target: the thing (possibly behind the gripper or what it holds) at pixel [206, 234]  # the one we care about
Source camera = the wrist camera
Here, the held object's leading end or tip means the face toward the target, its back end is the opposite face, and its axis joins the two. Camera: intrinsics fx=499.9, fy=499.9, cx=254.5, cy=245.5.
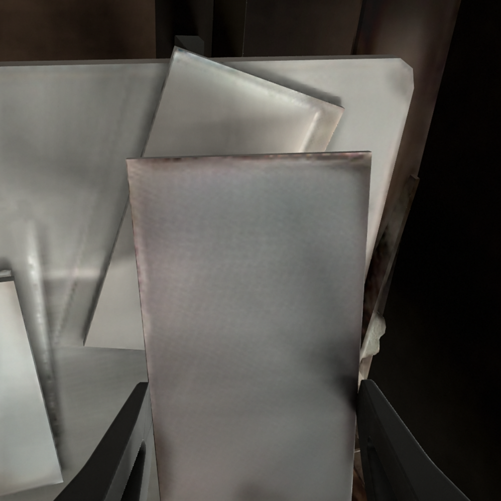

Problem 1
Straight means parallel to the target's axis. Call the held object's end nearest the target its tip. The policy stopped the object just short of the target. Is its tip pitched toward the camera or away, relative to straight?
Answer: Its tip is pitched away from the camera.

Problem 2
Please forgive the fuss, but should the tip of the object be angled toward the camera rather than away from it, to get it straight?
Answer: Yes

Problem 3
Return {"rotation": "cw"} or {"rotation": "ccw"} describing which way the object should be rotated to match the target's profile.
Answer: {"rotation": "cw"}

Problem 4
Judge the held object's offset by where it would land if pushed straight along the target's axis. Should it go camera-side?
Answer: Yes.

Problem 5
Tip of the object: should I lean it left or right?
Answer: Left.

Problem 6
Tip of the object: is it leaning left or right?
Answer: Right.

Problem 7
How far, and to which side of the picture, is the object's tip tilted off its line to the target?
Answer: 7.8° to the right
